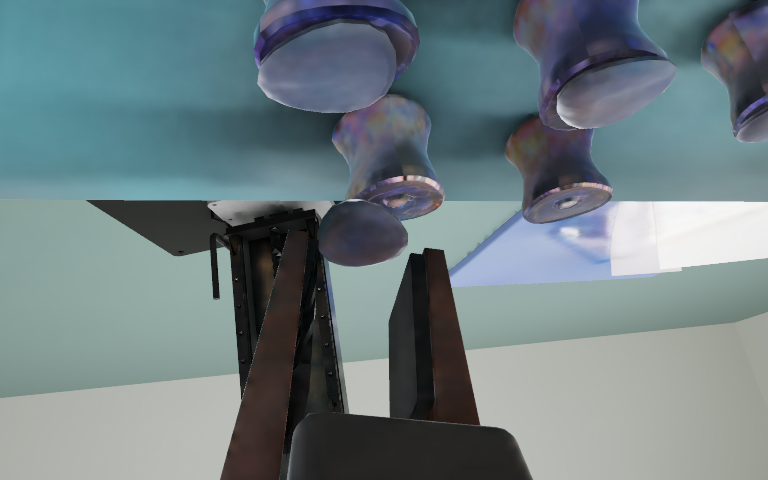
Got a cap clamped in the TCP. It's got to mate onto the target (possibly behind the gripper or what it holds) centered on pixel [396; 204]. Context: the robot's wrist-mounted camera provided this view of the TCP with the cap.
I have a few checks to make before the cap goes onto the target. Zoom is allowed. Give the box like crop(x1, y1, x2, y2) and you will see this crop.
crop(220, 80, 500, 360)
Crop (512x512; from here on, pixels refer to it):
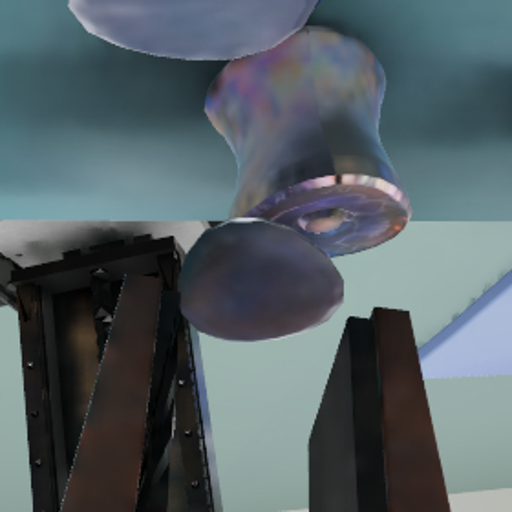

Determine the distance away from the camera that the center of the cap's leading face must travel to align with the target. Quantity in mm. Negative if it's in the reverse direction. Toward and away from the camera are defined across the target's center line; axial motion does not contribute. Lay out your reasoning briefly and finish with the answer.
Leading end at (257, 281), target at (323, 226)
Gap along the axis ≈ 6.1 mm
Pushed straight on, it lands at (250, 235)
Its miss has a component of 4.4 px closer to the camera
Scale that way ≈ 3.32 px/mm
Offset = 4.4 / 3.32 = 1.3 mm
So: 1.3

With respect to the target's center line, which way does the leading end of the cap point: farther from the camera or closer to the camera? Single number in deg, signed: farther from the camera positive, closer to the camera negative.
25

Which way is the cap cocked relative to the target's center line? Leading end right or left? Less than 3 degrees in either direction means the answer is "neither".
Right
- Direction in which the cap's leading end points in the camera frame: [-0.01, -0.70, 0.71]
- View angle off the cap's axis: 44 degrees
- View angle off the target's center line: 66 degrees
